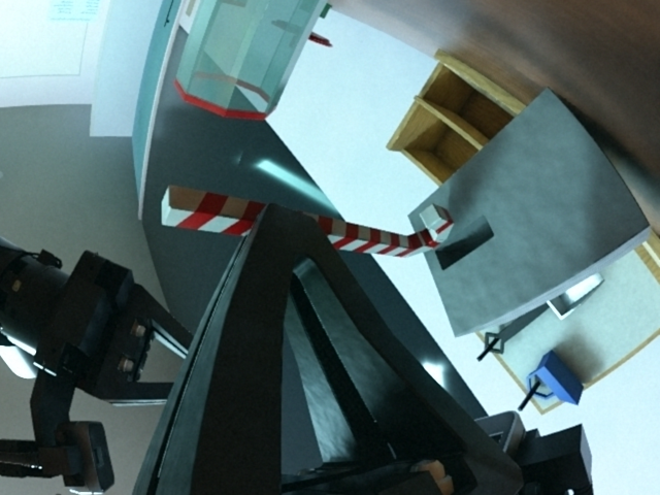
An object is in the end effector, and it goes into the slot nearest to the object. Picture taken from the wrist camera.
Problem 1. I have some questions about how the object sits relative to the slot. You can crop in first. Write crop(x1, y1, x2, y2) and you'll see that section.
crop(160, 30, 510, 380)
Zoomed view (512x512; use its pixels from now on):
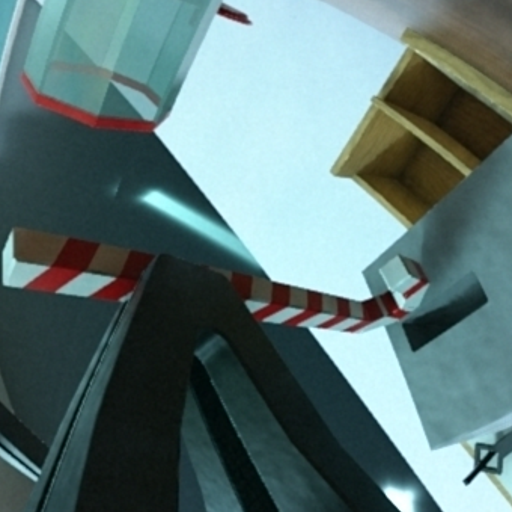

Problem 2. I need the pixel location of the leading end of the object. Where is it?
(403, 303)

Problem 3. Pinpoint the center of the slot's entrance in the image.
(442, 313)

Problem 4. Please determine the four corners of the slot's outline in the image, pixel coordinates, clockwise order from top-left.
(400, 323), (472, 269), (489, 301), (413, 353)

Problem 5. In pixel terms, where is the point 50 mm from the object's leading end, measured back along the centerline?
(276, 270)

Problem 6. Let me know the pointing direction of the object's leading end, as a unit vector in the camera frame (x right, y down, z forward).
[0.73, 0.10, 0.67]

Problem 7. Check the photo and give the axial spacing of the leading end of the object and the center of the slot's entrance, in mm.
6 mm

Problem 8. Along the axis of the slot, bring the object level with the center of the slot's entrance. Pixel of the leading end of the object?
(415, 305)

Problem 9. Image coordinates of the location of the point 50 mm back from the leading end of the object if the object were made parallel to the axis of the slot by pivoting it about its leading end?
(250, 285)

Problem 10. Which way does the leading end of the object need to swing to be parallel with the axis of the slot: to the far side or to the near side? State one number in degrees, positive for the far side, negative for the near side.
-9

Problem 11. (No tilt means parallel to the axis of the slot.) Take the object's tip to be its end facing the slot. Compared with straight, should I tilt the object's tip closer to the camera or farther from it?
Closer to the camera.

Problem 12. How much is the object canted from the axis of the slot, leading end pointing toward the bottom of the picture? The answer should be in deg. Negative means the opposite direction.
4

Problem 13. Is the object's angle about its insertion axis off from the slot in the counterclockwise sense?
Yes.

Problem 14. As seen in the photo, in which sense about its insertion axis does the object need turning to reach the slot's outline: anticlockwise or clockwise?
clockwise

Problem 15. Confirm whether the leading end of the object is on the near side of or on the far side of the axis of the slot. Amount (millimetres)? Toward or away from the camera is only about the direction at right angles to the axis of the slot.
Far side, 9 mm

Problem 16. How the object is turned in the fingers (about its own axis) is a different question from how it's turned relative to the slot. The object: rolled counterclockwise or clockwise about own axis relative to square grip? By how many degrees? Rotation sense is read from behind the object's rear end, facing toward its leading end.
Counterclockwise, 2 degrees
